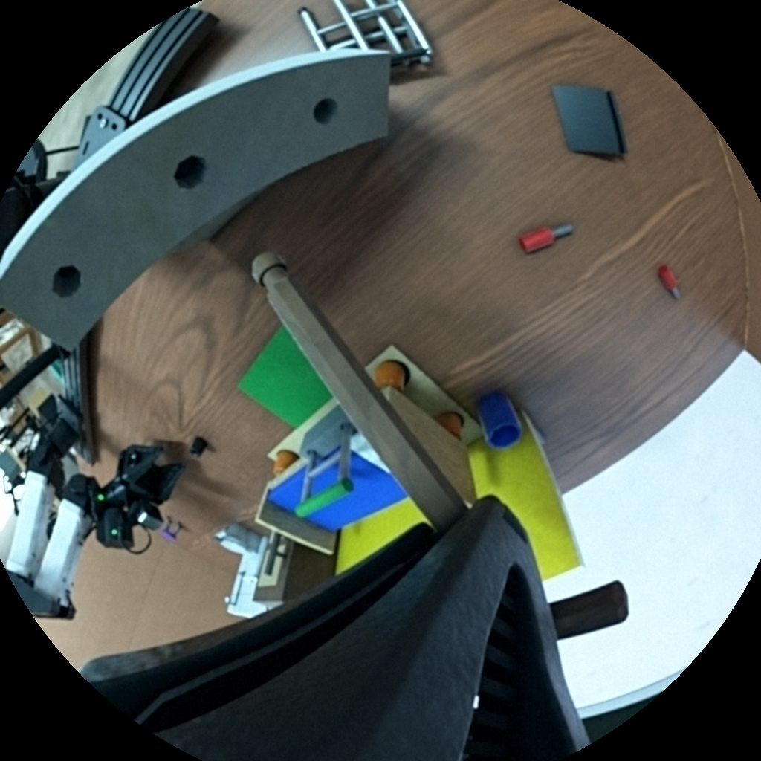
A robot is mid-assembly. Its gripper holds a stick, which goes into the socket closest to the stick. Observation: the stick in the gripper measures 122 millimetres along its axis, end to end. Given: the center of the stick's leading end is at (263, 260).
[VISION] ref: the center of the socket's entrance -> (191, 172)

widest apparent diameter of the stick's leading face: 28 px
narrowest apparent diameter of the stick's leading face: 17 px
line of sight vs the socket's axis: 21 deg
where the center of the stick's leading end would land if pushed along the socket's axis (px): (191, 187)
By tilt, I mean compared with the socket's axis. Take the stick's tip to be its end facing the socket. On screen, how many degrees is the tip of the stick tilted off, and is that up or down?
6°, up
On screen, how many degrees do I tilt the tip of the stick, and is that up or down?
6°, down
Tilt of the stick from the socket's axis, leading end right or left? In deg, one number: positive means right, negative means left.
6
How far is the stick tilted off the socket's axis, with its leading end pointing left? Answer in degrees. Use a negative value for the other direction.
-6
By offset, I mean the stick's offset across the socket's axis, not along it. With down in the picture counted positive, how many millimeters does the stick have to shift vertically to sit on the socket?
-6.3 mm
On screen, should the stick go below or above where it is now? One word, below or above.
above
